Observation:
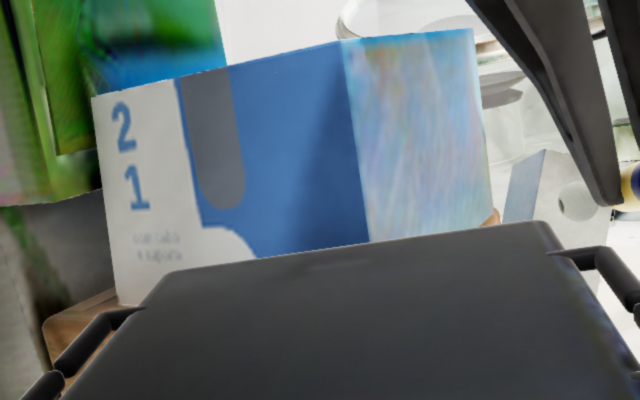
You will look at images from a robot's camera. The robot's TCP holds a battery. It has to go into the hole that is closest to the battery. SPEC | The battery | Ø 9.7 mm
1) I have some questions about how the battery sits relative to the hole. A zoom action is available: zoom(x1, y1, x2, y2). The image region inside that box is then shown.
zoom(500, 140, 640, 280)
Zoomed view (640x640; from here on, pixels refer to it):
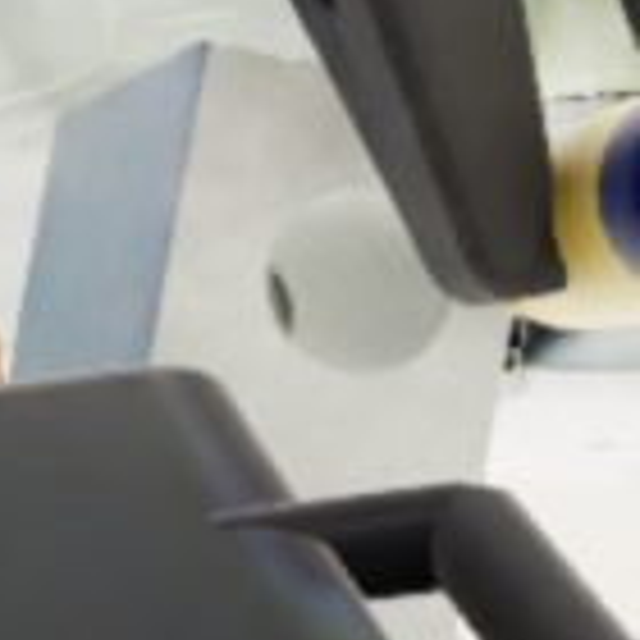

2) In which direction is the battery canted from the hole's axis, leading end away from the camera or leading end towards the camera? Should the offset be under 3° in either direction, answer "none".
Away

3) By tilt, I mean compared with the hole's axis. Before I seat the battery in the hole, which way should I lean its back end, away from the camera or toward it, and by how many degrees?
Away from the camera, by 15 degrees.

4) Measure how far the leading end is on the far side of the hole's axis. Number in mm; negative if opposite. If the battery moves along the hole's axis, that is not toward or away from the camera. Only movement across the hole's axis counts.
3

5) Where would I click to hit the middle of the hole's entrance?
x=359, y=281

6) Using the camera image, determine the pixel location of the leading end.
x=573, y=231

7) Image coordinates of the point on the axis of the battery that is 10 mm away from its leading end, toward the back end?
x=612, y=221

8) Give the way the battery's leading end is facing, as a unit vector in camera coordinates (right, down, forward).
[0.28, 0.03, 0.96]

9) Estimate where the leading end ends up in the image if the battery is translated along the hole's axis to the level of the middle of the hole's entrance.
x=412, y=269
